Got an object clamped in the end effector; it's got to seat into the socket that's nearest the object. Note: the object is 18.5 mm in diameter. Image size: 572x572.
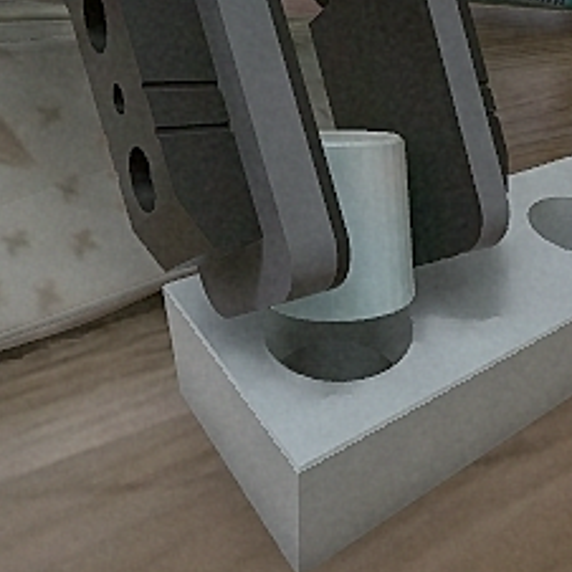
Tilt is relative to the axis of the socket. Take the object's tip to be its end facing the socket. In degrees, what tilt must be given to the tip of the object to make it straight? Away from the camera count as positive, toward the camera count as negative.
+20.0°
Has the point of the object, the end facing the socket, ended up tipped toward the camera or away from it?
Toward the camera
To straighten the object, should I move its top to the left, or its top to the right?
Top to the right
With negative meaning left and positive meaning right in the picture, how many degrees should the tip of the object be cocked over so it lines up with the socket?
-4.5°
